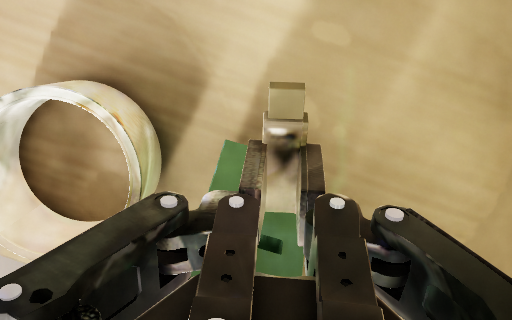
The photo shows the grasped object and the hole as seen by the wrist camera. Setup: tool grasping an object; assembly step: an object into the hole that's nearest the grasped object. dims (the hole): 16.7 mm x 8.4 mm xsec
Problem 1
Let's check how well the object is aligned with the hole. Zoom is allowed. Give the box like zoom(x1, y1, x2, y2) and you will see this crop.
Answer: zoom(170, 70, 400, 300)
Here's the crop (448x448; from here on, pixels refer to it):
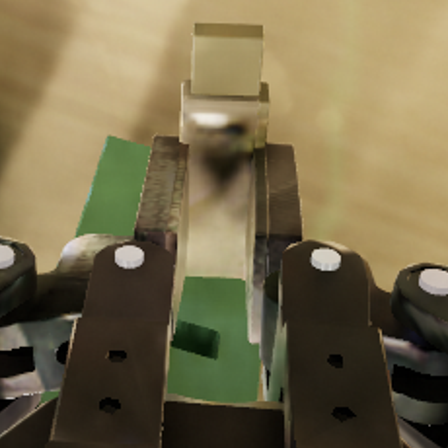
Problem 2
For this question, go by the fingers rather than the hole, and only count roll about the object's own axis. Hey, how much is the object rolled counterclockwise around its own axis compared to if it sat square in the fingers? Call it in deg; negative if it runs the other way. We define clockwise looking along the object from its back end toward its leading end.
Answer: 2
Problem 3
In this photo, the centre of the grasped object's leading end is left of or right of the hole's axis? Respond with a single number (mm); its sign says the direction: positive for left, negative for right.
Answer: -1.2
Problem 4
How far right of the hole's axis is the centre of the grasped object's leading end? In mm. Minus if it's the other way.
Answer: 1.2
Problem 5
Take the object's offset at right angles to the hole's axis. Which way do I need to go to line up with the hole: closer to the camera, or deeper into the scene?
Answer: Closer to the camera.
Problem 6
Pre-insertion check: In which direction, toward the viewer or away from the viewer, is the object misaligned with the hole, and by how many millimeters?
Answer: Away from the viewer, 1.9 mm
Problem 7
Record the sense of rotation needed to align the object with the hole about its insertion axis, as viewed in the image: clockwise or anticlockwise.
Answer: clockwise
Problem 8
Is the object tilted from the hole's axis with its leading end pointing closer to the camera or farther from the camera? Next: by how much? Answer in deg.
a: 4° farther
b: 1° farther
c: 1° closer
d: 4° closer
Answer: a
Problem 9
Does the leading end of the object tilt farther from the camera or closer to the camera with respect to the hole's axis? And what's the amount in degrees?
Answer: Farther, 4°
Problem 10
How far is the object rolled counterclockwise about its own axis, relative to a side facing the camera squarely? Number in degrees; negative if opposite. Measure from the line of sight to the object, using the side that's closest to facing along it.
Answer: 3
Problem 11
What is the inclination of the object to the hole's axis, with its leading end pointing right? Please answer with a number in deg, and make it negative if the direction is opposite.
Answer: 12
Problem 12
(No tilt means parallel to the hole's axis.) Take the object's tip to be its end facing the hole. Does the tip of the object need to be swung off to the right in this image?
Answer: No.
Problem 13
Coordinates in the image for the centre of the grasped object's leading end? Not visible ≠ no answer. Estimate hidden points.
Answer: (213, 267)
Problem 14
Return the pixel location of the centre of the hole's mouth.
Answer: (181, 335)
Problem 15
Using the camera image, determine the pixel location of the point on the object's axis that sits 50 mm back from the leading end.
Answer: (227, 60)
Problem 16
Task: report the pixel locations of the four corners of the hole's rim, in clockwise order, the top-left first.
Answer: (147, 310), (220, 331), (217, 360), (141, 338)
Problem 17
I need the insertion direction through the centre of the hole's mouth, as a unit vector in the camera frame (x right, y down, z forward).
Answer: [-0.24, 0.75, 0.61]
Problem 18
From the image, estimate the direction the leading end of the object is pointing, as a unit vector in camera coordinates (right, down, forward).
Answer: [-0.02, 0.77, 0.64]
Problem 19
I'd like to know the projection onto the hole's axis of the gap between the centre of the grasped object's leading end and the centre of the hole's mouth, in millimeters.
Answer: 19.7 mm
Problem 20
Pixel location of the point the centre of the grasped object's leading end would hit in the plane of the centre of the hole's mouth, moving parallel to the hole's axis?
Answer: (189, 331)
